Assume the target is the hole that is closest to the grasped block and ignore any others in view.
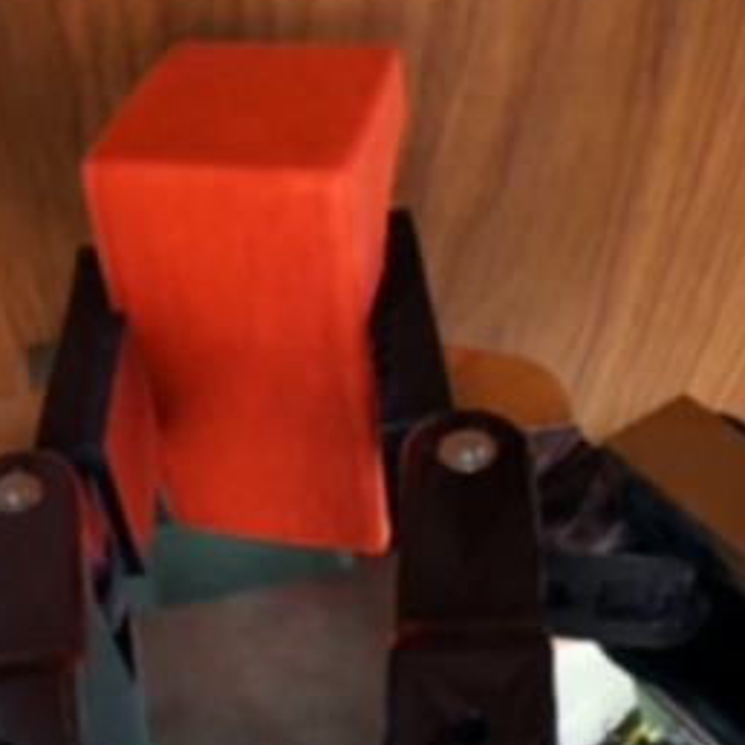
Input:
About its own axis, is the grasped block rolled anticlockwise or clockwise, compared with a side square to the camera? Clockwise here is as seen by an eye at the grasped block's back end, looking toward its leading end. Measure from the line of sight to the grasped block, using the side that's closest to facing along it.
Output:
clockwise

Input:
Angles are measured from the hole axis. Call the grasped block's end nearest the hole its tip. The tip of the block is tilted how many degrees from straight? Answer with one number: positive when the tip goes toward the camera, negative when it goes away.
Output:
+13°

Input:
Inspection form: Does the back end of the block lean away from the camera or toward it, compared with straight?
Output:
The back end leans 13° away from the camera.

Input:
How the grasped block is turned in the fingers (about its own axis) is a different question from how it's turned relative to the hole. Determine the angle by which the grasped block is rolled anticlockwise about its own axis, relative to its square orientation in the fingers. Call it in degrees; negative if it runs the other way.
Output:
-17

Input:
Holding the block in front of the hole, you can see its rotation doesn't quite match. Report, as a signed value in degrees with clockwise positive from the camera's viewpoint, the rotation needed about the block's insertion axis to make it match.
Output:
-27 degrees

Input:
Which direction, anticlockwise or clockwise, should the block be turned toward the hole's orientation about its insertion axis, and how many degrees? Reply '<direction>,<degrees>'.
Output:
anticlockwise,27

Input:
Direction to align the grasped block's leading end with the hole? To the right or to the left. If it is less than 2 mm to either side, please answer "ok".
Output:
left

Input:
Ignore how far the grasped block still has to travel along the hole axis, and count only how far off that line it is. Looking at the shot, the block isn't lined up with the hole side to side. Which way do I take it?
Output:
Left
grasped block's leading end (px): (303, 466)
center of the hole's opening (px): (222, 495)
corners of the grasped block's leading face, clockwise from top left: (235, 385), (425, 404), (385, 560), (170, 528)
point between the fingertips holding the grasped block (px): (256, 284)
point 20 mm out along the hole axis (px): (203, 425)
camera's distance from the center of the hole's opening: 16.4 cm
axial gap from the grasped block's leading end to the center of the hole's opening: 7.4 mm
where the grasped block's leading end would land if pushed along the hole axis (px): (307, 490)
